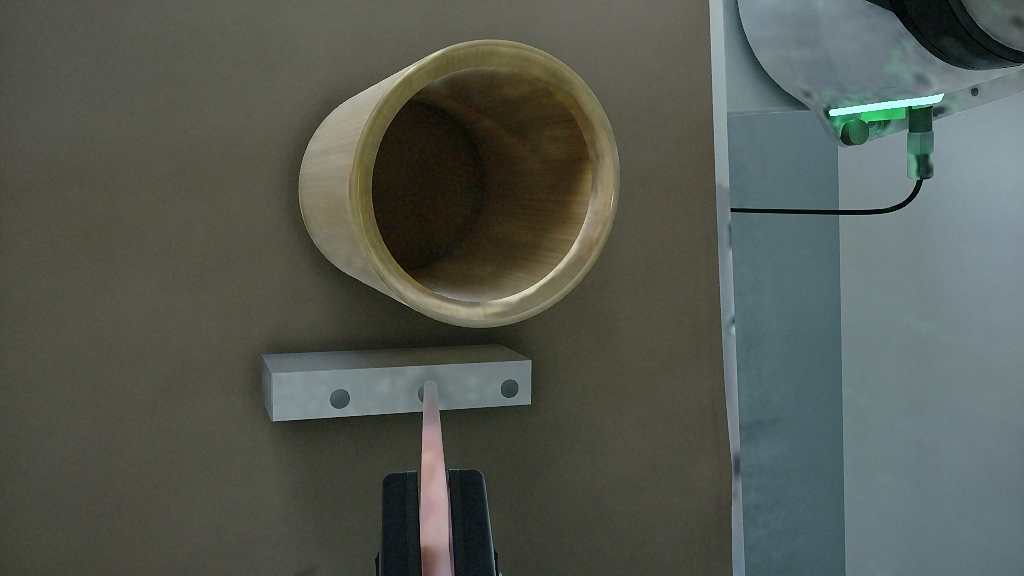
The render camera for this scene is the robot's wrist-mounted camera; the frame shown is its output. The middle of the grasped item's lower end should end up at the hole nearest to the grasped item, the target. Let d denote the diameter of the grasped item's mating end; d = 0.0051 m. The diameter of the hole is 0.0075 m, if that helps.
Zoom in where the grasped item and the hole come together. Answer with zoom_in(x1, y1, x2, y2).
zoom_in(390, 330, 490, 430)
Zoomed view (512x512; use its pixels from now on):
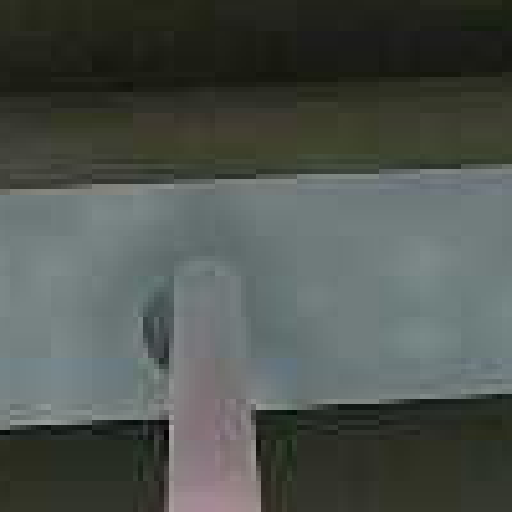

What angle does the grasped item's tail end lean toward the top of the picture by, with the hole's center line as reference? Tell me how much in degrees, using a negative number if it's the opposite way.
1

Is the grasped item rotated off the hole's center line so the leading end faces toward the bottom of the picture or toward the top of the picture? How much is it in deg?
1 degree down

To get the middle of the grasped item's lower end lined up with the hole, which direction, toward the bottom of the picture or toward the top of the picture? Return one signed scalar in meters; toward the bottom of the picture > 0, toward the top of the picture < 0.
0.004

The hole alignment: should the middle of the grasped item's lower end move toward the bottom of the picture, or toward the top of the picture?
Down
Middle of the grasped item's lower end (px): [205, 285]
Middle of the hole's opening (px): [190, 326]
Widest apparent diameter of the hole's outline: 102 px
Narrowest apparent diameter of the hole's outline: 96 px
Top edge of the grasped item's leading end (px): [205, 255]
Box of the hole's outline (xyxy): [141, 276, 239, 375]
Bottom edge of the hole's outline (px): [191, 376]
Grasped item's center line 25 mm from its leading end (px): [208, 351]
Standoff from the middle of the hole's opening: 0.003 m
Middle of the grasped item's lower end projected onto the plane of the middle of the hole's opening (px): [196, 278]
